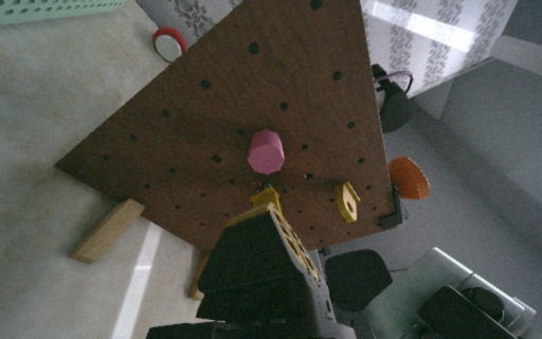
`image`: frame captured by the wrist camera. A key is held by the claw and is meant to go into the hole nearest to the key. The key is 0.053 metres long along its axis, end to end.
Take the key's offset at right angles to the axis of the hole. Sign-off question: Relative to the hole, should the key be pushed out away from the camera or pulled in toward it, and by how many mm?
Out away from the camera, 3.1 mm

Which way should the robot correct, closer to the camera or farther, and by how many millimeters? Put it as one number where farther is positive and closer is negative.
+3.1 mm

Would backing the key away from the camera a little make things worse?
No

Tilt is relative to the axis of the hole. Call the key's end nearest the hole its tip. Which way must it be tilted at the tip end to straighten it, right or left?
right

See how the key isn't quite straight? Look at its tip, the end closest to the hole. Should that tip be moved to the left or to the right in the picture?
Right

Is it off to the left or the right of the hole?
right
